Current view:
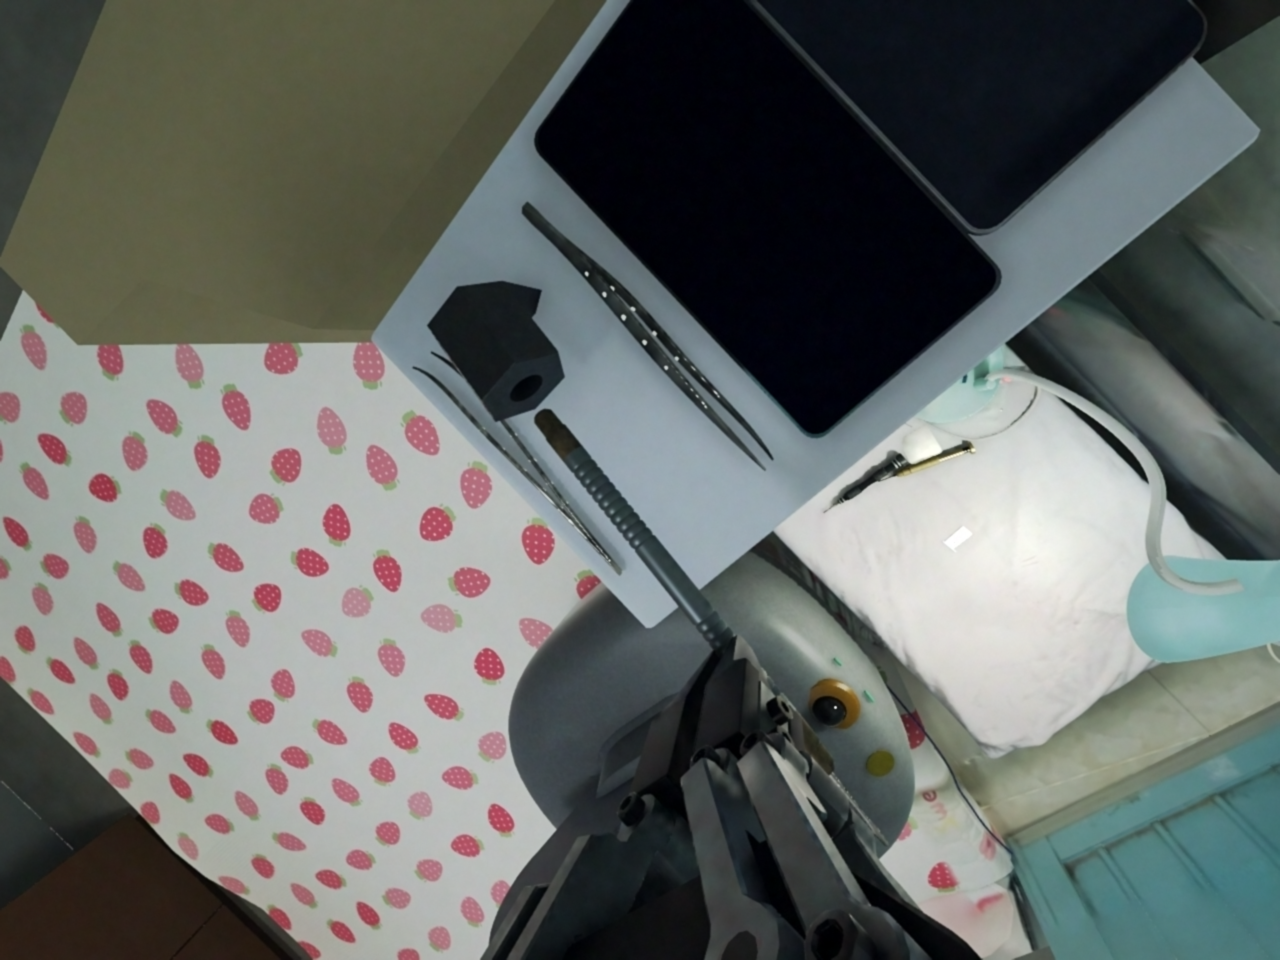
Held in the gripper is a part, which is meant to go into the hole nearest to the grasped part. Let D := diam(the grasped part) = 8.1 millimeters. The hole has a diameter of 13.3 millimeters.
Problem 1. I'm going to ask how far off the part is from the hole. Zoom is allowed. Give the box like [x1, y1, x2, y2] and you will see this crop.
[450, 340, 630, 520]
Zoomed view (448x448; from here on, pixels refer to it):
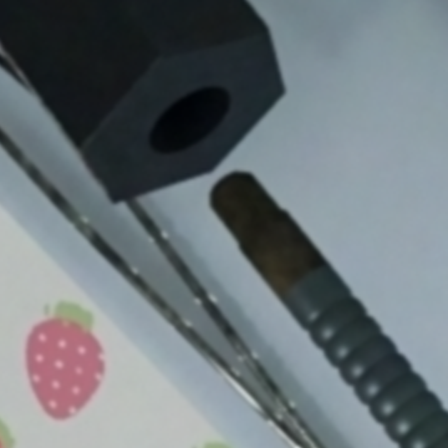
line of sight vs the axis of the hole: 62°
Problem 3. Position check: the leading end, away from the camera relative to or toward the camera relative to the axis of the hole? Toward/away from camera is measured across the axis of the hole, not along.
toward
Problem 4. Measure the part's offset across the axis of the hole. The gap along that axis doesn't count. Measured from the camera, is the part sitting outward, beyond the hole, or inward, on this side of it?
Inward
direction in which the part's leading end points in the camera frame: [-0.63, -0.76, 0.16]
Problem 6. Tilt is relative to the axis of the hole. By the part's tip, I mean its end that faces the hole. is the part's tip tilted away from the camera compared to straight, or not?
no
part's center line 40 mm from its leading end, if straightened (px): (402, 416)
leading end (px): (226, 183)
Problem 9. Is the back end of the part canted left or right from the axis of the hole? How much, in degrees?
right, 2°
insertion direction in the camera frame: [-0.60, -0.77, 0.23]
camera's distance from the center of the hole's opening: 19.2 cm
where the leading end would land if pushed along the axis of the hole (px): (169, 108)
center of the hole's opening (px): (190, 120)
